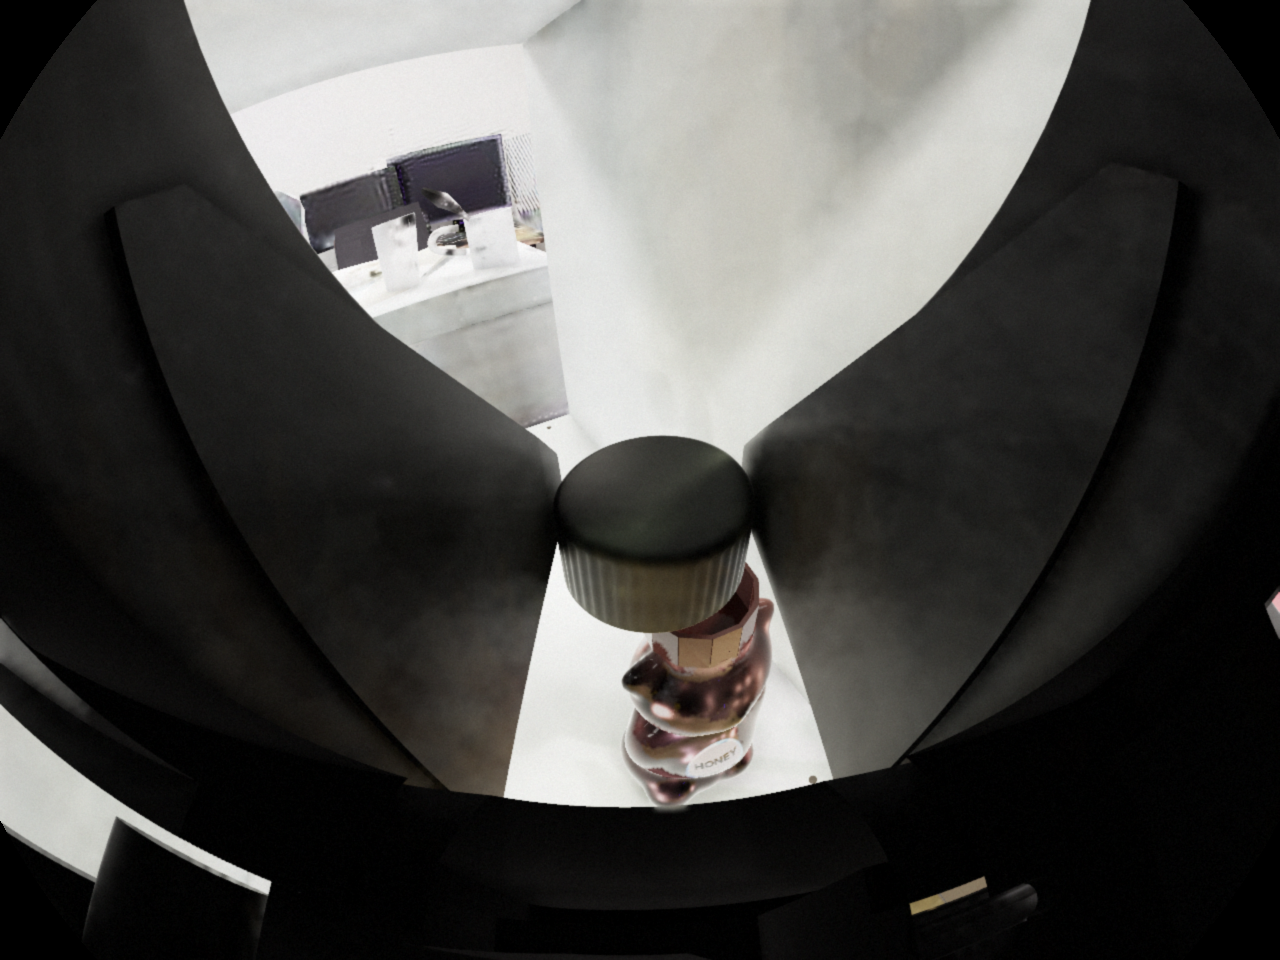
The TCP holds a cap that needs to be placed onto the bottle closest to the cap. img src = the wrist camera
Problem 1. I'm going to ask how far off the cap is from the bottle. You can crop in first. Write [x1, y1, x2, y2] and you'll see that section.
[450, 430, 860, 840]
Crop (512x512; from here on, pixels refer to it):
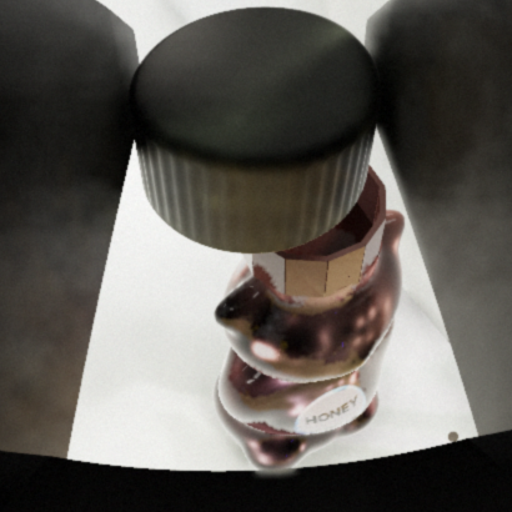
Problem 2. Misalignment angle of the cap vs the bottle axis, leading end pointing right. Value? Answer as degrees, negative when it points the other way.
-1
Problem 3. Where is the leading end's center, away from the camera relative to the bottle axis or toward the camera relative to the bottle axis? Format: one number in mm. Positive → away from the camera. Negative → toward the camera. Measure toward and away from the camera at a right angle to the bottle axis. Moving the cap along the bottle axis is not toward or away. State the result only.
-15.7
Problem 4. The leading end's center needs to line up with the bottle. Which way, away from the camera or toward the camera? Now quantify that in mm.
15.7 mm away
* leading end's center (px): (254, 159)
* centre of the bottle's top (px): (311, 198)
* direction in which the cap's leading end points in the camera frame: [0.03, 0.76, 0.65]
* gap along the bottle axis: 30.8 mm
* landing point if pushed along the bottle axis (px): (260, 257)
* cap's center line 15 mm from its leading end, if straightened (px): (251, 93)
